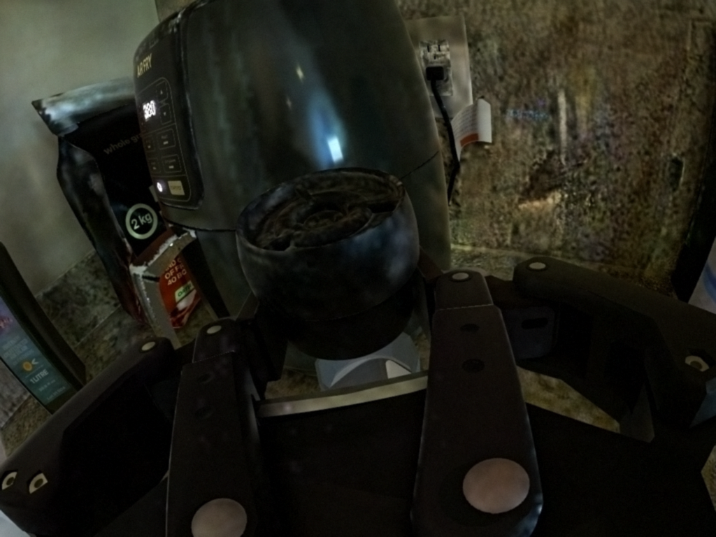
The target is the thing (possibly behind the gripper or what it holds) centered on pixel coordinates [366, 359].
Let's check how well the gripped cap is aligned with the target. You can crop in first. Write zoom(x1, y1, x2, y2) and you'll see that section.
zoom(150, 100, 540, 490)
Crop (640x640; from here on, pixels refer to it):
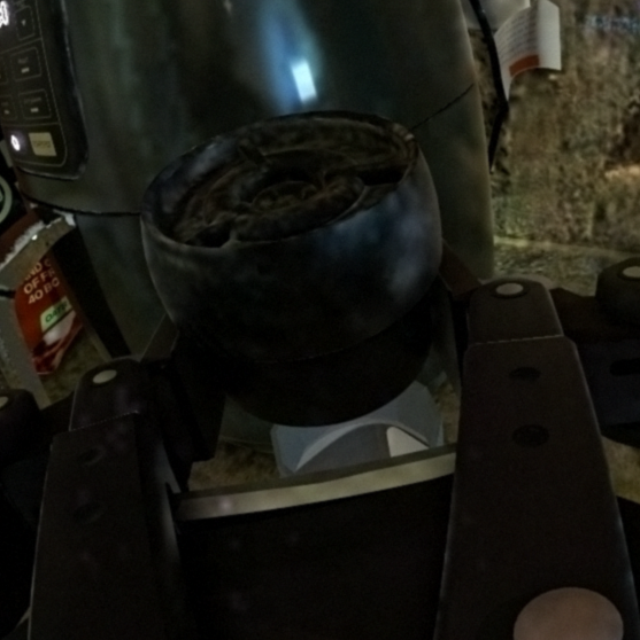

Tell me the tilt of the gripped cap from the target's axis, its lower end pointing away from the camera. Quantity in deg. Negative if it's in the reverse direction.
+3

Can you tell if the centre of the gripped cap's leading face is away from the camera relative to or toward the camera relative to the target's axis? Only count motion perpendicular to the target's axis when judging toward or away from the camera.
Away

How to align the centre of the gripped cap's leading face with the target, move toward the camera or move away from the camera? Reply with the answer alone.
Toward
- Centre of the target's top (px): [355, 425]
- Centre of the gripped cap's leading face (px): [323, 341]
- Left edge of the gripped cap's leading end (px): [218, 366]
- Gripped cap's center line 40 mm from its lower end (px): [280, 175]
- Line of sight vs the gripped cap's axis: 46°
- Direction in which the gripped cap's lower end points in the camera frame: [0.16, 0.78, 0.61]
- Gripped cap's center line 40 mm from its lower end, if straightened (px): [282, 170]
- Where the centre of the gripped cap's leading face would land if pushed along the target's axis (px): [340, 413]
